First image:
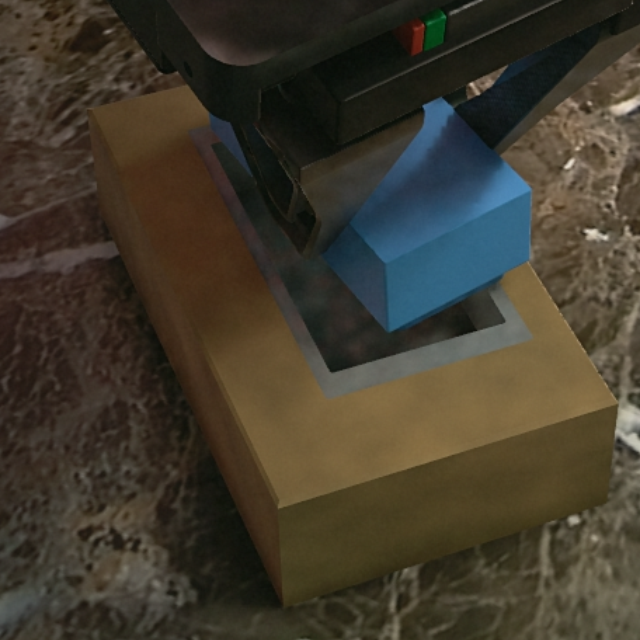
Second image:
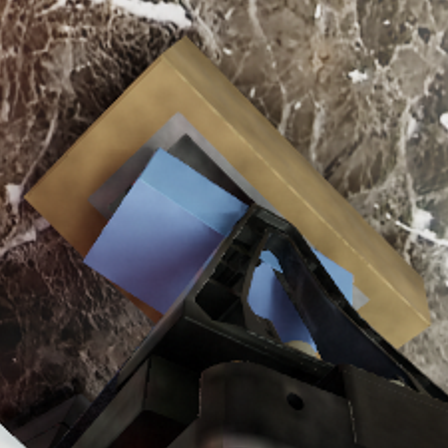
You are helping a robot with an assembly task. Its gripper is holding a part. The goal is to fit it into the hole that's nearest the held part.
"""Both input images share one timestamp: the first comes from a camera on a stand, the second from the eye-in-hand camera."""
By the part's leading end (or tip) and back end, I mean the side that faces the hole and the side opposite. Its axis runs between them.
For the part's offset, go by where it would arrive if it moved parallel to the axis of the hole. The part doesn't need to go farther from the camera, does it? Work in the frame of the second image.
Yes, it does.

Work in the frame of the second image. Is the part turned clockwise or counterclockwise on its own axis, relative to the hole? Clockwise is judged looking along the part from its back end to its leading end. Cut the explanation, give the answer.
counterclockwise

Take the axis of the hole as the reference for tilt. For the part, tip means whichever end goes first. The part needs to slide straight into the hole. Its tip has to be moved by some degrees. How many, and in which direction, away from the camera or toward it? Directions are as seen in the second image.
4 degrees, away from the camera.

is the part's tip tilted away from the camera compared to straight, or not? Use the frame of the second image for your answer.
no
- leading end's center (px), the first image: (367, 210)
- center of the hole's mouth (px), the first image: (353, 230)
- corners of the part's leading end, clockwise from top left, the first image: (229, 148), (344, 95), (512, 275), (392, 337)
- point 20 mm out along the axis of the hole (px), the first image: (352, 150)
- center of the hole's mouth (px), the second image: (227, 252)
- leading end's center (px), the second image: (230, 242)
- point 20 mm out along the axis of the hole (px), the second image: (215, 288)
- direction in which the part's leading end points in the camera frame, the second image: [0.08, -0.33, 0.94]
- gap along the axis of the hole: 1.8 mm
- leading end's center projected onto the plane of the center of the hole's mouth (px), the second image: (231, 239)
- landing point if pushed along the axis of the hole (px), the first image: (367, 217)
